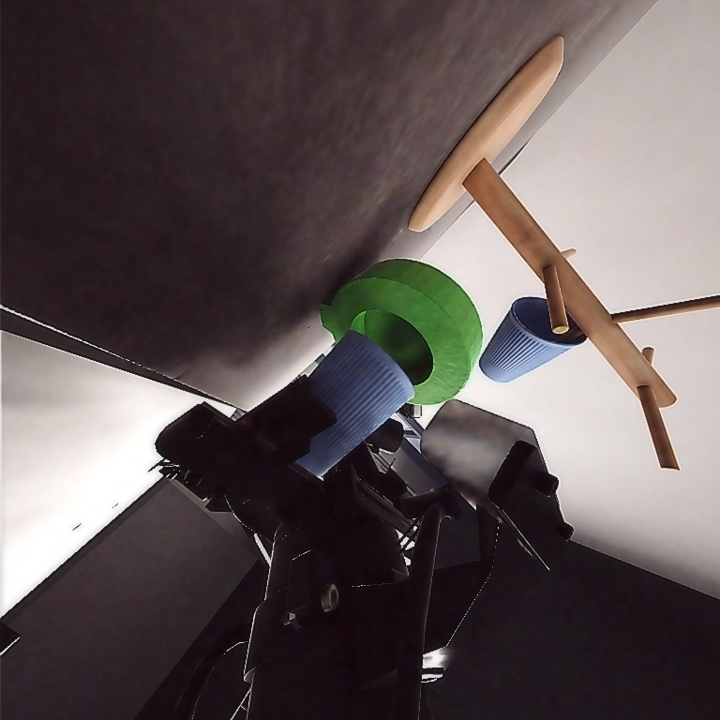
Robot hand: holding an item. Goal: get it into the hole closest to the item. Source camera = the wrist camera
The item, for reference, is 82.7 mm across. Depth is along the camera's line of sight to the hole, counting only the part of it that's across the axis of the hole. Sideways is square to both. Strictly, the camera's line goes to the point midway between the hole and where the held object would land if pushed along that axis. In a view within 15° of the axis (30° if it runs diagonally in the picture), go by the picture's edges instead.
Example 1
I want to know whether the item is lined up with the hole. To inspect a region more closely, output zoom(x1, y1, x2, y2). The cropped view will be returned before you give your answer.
zoom(290, 220, 490, 420)
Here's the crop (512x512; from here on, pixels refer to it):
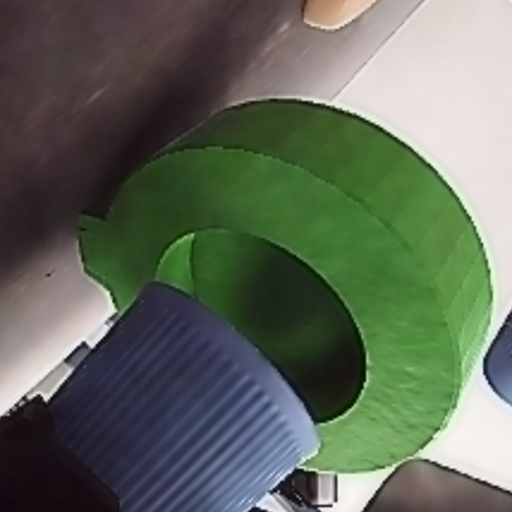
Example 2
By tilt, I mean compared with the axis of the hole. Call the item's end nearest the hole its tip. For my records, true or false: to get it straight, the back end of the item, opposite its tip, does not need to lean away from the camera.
True
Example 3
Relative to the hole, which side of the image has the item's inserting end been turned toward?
Right
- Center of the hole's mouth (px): (249, 336)
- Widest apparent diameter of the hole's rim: 242 px
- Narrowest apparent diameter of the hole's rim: 155 px
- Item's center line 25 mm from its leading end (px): (177, 420)
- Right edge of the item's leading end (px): (312, 453)
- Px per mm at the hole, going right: 2.7
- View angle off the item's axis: 75°
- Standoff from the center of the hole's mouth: 18.8 mm
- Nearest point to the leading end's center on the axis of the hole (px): (222, 368)
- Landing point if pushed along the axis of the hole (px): (253, 338)
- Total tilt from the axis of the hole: 21°
